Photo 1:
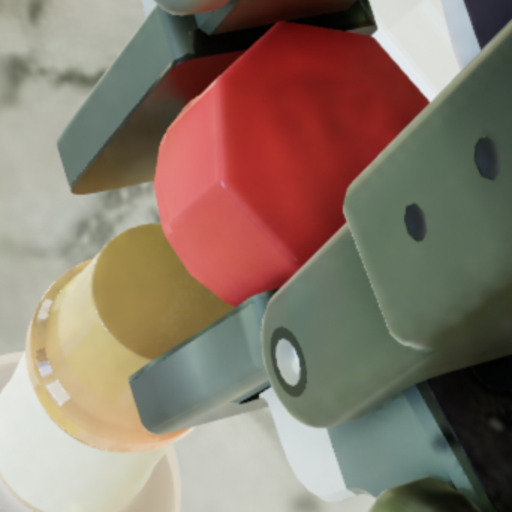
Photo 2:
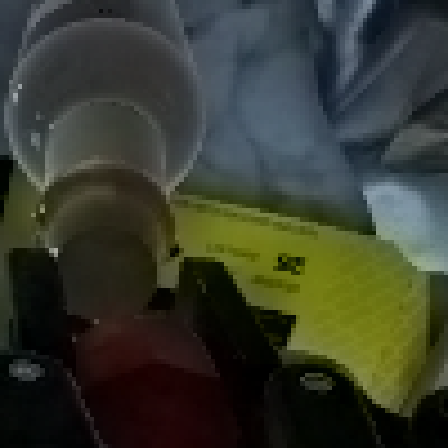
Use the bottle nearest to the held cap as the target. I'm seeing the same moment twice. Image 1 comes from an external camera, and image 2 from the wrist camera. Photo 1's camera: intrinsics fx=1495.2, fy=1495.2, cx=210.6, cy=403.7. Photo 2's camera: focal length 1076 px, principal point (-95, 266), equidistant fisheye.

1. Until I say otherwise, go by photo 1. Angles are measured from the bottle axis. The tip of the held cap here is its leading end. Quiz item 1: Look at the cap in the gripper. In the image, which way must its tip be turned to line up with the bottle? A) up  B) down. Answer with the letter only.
B
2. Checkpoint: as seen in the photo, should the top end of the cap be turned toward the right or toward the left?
left
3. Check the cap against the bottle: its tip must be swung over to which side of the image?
Right
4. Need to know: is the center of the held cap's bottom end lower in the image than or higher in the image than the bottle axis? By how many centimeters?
0.43 cm lower
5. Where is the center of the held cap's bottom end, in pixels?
(266, 198)
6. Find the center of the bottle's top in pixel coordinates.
(166, 292)
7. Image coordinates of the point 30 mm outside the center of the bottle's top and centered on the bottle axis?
(241, 174)
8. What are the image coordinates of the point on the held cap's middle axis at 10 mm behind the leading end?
(313, 163)
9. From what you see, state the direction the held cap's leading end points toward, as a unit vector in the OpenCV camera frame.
[-0.40, 0.20, 0.90]
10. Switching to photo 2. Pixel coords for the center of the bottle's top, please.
(104, 276)
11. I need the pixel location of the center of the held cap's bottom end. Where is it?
(133, 388)
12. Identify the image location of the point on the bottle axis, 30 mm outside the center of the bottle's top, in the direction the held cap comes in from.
(102, 369)
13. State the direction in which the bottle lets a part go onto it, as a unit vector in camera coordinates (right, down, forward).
[0.17, -0.44, 0.88]
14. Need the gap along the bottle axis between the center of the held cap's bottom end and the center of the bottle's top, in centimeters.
3.35
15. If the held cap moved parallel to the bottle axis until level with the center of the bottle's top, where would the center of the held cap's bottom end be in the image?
(130, 280)
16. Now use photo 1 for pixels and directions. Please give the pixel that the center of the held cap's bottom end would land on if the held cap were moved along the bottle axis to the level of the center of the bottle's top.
(178, 326)
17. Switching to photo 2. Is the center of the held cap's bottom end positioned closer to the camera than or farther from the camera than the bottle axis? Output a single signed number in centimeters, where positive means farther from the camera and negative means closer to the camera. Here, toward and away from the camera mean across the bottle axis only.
0.09
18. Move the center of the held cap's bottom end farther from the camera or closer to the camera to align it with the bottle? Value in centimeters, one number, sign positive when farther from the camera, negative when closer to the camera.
-0.09
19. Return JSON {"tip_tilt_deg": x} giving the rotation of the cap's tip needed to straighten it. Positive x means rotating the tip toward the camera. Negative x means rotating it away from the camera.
{"tip_tilt_deg": 3}
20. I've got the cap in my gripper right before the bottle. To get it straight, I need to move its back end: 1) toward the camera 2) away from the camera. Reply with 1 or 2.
2
